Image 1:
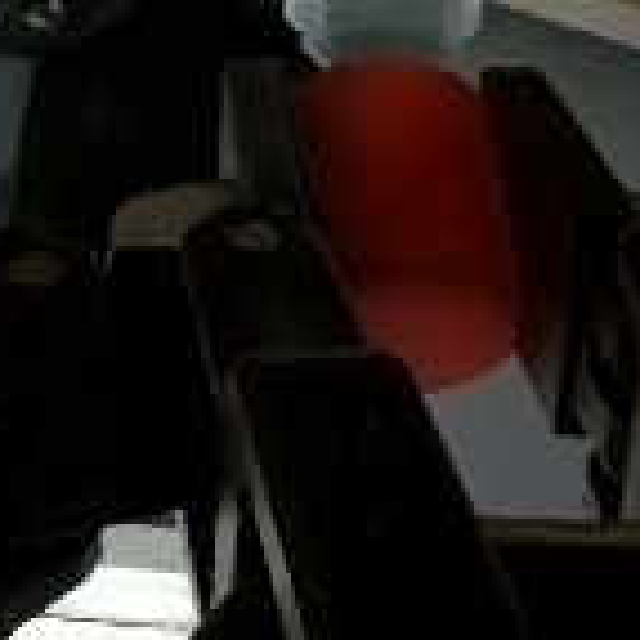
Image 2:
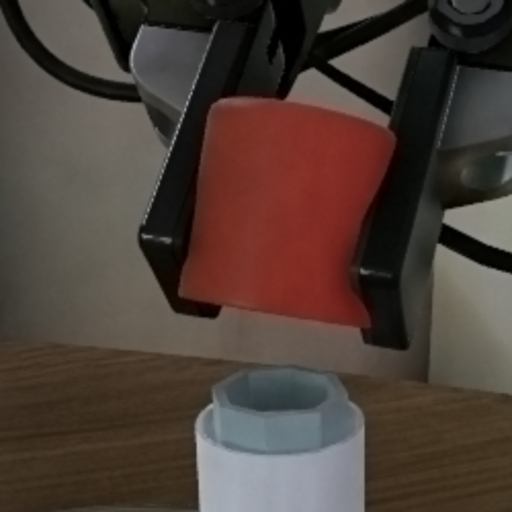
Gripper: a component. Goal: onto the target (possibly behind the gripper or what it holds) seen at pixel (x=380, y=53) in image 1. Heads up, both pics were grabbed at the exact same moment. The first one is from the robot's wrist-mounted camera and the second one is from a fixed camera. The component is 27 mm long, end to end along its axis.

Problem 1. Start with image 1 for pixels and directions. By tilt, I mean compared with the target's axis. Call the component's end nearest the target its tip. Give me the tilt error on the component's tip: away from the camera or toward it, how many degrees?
Away from the camera, 19°
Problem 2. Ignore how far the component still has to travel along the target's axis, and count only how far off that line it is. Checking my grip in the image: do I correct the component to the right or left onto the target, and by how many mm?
Right, 1 mm
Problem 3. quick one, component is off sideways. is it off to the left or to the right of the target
to the left
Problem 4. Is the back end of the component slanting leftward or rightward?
It slants rightward.
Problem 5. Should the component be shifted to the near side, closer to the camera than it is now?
No
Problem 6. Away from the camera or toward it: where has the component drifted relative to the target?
Toward it
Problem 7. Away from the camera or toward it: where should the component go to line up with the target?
Away from it
